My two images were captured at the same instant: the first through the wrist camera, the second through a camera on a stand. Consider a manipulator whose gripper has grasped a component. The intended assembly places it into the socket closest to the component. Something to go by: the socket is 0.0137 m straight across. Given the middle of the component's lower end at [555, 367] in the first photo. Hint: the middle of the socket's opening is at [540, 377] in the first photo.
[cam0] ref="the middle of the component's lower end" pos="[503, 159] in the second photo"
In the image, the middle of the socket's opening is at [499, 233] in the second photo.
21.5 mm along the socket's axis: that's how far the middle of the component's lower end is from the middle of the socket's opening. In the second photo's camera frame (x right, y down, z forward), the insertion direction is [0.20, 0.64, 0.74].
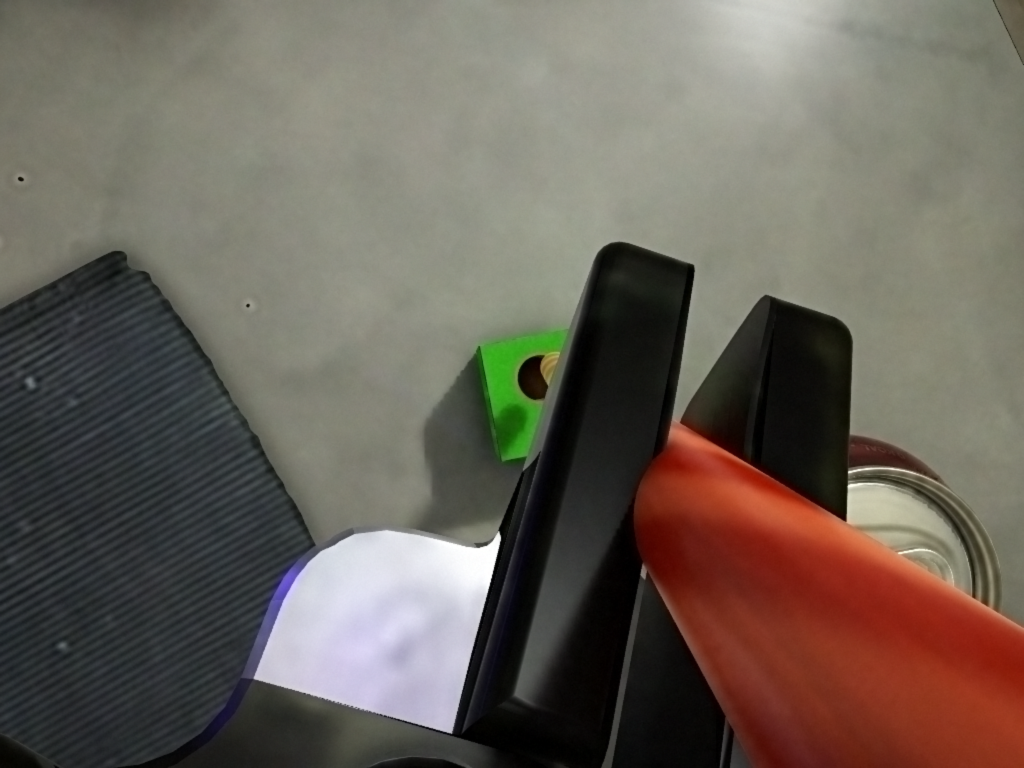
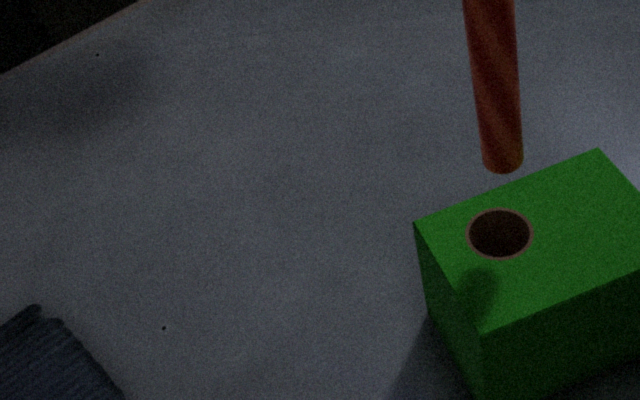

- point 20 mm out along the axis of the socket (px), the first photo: [547, 377]
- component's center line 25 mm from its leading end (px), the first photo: [560, 372]
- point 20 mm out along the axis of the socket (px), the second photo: [497, 175]
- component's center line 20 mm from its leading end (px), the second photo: [496, 95]
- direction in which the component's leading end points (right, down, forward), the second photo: [0.25, 0.57, 0.78]
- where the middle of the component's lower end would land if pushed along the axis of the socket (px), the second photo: [504, 222]
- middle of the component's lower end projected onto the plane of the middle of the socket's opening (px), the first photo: [547, 368]
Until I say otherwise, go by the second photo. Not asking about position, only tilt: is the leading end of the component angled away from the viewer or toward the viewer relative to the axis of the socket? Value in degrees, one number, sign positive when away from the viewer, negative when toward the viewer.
5
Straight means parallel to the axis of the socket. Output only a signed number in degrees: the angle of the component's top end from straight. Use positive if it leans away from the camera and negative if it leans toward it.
-5
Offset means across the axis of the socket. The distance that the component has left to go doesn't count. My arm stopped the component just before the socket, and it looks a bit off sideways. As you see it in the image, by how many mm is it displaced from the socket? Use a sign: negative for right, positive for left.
-1.3 mm
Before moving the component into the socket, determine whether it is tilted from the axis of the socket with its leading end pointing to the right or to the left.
right
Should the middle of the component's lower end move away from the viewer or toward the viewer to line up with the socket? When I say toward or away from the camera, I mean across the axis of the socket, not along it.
toward
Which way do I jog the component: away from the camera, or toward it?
toward
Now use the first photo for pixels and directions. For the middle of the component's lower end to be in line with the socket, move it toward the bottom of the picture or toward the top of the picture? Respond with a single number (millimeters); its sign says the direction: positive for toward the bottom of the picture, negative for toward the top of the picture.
2.8
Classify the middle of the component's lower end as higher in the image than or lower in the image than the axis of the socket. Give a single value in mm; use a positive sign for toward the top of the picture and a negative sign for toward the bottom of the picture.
2.8
